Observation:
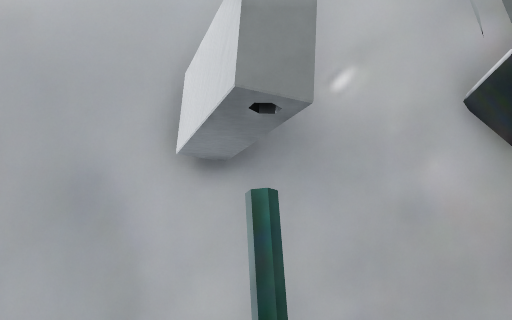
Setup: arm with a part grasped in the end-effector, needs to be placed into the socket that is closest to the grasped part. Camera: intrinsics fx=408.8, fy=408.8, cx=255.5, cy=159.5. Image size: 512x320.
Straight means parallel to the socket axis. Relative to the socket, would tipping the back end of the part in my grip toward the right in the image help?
No
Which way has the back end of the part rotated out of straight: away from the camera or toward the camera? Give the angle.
Toward the camera, 4.1°
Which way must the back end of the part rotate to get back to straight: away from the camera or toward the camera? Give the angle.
Away from the camera, 4.1°
